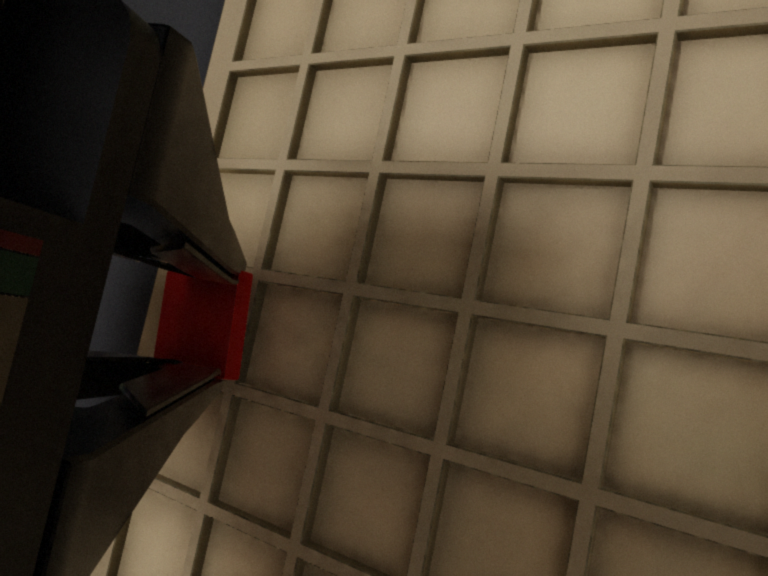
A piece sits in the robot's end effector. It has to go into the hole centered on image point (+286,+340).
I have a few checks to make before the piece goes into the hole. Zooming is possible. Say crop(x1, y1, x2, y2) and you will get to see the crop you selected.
crop(80, 140, 380, 440)
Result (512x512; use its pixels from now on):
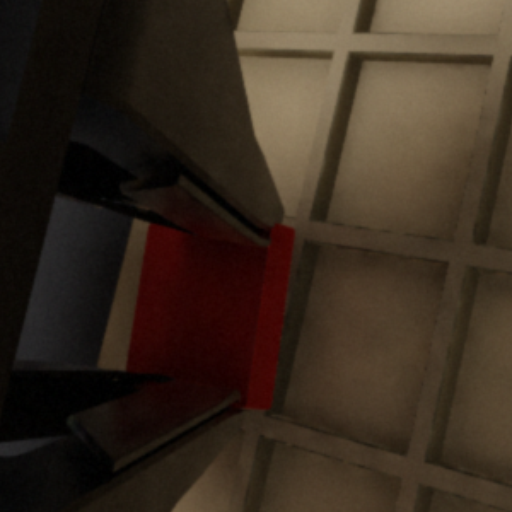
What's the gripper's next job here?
Roll the piece 7° clockwise, as seen from its rear end. Shift the piece 16.7 mm towards the camera. Then guide it straight in.
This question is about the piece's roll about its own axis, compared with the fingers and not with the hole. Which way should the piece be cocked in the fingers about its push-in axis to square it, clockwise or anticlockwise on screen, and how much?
clockwise, 7°
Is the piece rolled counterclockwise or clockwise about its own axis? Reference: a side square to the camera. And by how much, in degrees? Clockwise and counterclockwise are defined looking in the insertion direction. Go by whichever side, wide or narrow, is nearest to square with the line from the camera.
Counterclockwise, 5°
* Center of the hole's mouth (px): (352, 341)
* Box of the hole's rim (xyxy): [265, 240, 447, 455]
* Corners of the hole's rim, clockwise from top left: (305, 240), (447, 263), (406, 455), (265, 414)
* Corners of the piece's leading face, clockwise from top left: (174, 228), (298, 227), (273, 411), (148, 395)
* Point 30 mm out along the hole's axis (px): (191, 312)
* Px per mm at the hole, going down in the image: 7.1
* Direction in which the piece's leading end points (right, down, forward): [0.51, 0.18, 0.84]
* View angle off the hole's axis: 40°
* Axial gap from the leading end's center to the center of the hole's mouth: 9.7 mm
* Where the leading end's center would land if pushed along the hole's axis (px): (268, 323)
